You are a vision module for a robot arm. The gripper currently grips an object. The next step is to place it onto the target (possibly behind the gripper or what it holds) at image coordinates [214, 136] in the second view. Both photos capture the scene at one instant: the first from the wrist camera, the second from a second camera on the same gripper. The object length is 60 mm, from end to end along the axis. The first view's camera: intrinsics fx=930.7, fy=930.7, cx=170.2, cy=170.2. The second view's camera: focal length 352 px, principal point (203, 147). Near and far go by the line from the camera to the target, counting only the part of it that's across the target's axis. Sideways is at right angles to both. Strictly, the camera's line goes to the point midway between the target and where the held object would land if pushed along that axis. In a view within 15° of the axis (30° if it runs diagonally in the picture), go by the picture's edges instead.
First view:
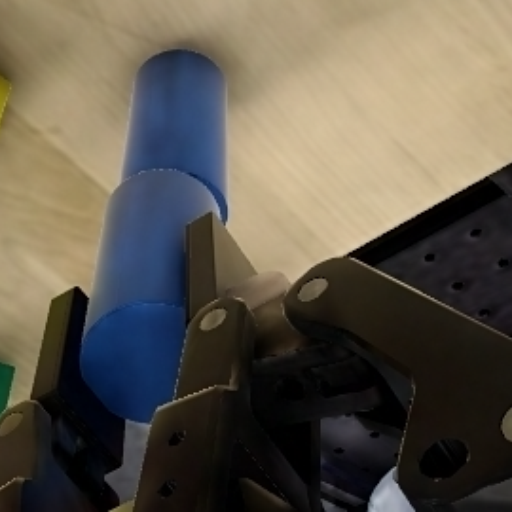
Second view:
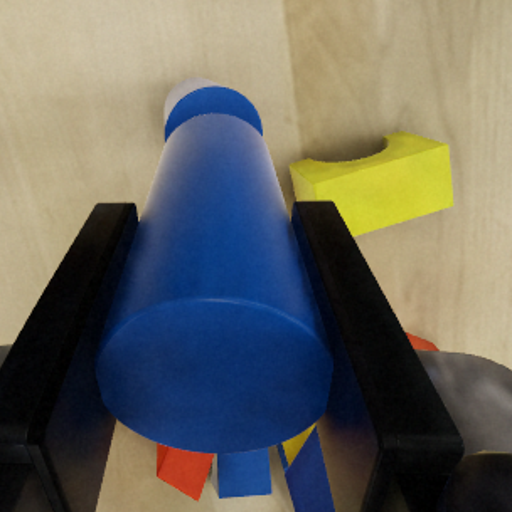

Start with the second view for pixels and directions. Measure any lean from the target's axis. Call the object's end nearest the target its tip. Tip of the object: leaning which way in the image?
Right
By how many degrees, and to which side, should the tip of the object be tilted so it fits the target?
12° to the left
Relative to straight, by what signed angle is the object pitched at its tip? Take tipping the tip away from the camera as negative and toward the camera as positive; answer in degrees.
+6°
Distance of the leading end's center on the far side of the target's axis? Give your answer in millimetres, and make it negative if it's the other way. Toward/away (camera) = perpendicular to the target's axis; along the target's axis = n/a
4.4
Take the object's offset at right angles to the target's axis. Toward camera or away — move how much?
4.4 mm toward the camera.
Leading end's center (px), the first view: (162, 221)
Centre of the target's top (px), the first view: (171, 214)
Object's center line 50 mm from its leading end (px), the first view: (156, 336)
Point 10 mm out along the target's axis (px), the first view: (170, 239)
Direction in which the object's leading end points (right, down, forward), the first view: [0.02, -0.42, 0.91]
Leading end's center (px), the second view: (215, 163)
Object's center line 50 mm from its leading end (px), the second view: (214, 320)
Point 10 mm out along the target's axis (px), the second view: (219, 144)
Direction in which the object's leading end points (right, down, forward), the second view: [0.03, -0.41, 0.91]
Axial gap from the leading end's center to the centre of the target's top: 8.9 mm
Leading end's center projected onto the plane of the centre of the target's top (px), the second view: (211, 155)
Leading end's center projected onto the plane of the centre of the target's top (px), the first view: (163, 198)
